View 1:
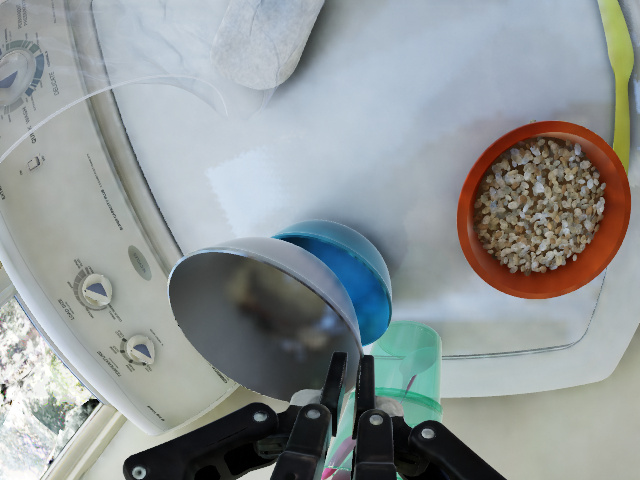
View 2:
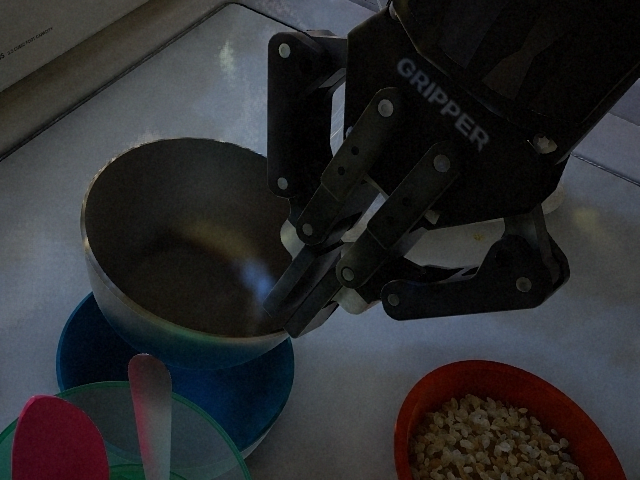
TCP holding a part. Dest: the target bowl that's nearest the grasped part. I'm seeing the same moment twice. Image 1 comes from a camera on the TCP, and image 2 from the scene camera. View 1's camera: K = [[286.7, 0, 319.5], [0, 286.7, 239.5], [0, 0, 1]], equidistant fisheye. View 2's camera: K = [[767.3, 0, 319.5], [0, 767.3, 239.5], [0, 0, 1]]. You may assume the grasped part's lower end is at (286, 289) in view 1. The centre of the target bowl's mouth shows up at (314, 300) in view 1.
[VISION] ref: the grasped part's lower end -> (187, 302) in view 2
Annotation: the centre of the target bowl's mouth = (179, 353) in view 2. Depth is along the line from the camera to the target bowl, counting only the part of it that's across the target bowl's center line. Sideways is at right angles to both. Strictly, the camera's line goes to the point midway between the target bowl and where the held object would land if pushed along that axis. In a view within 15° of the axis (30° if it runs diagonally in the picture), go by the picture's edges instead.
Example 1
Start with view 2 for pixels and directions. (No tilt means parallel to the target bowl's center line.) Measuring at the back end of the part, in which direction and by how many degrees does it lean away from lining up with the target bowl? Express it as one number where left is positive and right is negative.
-6°
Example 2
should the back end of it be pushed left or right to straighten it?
left
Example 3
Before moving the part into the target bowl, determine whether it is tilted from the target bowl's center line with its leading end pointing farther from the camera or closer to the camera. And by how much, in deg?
1° closer
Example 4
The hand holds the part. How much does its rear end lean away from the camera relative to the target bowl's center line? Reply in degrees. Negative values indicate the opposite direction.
1
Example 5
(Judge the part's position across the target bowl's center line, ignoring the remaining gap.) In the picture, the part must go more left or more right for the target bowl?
More left
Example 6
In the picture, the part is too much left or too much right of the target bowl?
Too much right
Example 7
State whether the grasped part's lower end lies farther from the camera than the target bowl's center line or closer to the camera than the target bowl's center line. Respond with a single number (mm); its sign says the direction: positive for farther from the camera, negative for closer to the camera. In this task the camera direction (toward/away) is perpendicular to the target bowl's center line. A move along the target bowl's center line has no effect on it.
21.7
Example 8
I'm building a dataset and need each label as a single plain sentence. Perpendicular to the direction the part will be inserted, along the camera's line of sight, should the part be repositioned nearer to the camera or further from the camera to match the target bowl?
It should be repositioned nearer to the camera.
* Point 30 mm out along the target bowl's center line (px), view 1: (298, 331)
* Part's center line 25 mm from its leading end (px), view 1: (271, 313)
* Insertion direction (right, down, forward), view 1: [0.34, -0.51, 0.79]
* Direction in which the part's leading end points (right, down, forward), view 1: [0.28, -0.45, 0.85]
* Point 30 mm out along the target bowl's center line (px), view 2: (183, 313)
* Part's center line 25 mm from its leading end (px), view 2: (196, 267)
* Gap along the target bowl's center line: 11.0 mm
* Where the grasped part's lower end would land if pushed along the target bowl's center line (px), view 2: (186, 316)
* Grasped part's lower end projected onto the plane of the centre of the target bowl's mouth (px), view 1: (293, 279)
